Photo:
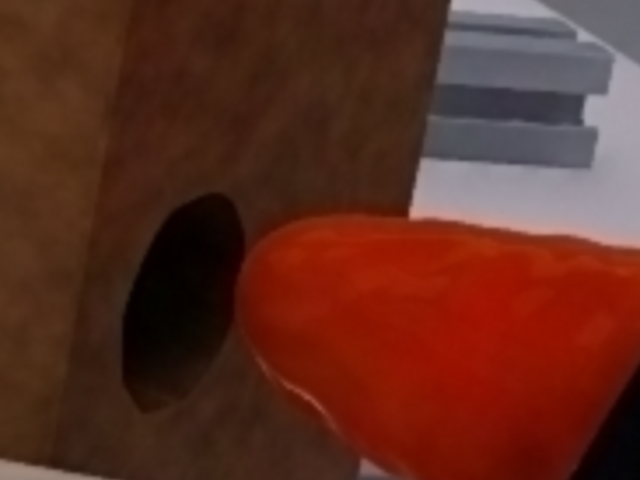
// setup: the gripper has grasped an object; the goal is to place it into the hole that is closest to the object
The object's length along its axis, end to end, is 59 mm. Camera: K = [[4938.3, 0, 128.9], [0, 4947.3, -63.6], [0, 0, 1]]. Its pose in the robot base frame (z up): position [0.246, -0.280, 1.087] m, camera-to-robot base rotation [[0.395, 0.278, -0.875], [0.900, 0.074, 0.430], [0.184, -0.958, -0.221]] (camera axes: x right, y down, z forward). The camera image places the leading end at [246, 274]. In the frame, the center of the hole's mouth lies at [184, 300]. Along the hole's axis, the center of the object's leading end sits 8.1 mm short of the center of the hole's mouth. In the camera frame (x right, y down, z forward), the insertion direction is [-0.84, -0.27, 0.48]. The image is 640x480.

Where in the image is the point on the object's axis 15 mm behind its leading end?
[411, 337]
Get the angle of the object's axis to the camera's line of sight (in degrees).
65.3
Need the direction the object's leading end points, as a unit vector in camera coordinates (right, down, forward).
[-0.84, -0.29, 0.46]
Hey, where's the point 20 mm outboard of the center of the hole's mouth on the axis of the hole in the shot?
[398, 378]
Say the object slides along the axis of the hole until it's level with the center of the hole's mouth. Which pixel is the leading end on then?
[159, 243]
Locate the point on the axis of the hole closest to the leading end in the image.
[270, 331]
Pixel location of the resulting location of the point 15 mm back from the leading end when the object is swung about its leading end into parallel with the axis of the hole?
[411, 333]
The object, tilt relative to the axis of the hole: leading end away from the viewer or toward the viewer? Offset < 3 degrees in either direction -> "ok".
ok
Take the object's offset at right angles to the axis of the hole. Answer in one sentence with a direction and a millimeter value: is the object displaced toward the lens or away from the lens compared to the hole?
It is displaced 7.5 mm toward the lens.
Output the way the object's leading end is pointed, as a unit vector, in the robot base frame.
[-0.81, -0.58, 0.02]
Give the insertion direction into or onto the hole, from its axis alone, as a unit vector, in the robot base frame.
[-0.82, -0.57, 0.00]
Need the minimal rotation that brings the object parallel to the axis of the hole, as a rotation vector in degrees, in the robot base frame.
[1, -1, -1]
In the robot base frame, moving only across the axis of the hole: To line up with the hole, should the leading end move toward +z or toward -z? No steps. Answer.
-z
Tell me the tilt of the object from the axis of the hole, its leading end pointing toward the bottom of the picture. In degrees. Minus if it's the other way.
-1.0
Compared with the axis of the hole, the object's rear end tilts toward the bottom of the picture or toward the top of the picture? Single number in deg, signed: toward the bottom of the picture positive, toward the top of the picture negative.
1.0
